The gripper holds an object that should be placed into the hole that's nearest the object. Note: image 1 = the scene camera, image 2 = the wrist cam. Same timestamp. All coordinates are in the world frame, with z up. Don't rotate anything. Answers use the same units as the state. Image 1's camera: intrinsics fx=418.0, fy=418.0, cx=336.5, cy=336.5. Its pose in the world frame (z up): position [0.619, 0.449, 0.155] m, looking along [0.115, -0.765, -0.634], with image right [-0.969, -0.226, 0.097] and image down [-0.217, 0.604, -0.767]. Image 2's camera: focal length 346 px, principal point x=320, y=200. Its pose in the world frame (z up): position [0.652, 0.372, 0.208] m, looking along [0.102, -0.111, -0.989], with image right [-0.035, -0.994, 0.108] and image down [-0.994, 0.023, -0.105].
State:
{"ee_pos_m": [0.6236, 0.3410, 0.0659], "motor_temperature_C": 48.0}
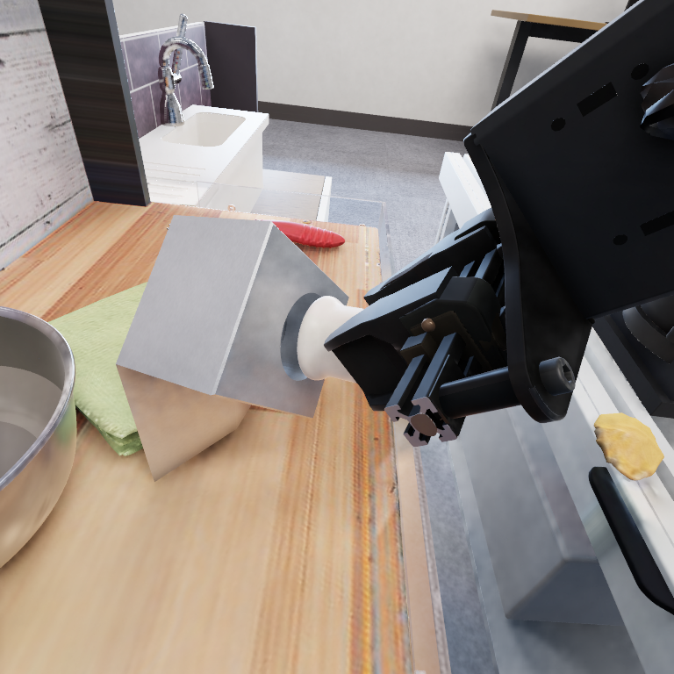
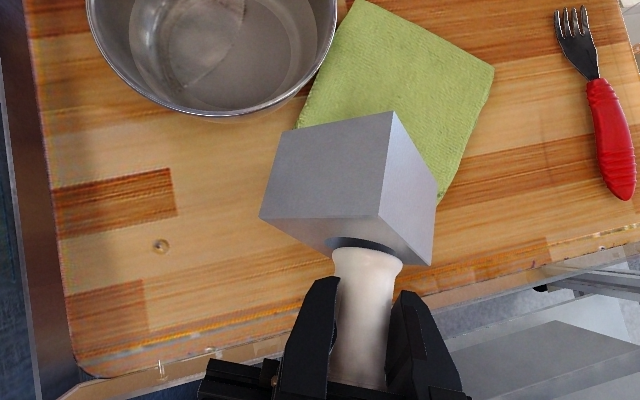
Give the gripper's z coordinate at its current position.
0.0659 m

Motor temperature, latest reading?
48.0 C
